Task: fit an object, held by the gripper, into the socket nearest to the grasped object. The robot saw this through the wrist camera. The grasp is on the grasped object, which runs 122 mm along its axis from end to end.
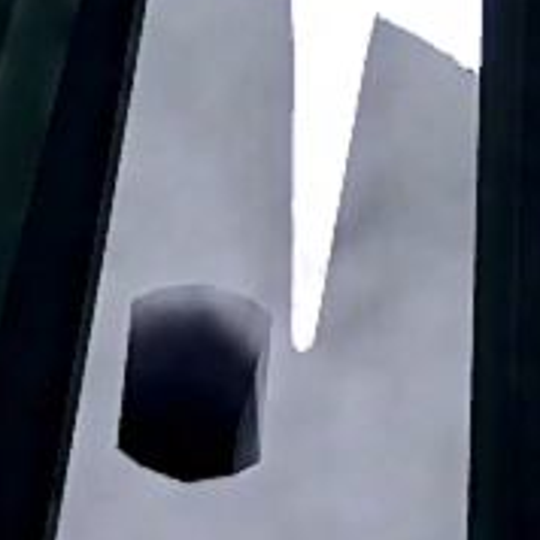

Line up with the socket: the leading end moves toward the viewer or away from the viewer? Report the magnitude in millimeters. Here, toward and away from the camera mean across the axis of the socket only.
toward, 5.2 mm
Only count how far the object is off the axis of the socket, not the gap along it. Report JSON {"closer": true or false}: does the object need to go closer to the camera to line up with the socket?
{"closer": true}
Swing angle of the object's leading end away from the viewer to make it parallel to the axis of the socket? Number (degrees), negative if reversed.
11.8
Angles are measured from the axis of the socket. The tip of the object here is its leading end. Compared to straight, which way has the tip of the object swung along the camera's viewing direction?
Toward the camera
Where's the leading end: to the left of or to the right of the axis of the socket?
right
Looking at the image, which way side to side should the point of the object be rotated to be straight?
Left
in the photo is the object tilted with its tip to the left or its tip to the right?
right
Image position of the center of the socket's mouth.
[195, 381]
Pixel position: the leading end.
[305, 299]
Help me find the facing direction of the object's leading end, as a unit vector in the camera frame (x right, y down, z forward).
[-0.15, 0.57, 0.81]
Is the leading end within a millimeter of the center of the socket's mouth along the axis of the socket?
yes
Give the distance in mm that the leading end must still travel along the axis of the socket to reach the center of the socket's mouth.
0.9 mm
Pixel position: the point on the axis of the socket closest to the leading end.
[197, 375]
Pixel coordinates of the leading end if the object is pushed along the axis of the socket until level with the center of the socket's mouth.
[303, 306]
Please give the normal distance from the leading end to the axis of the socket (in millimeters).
6.5 mm
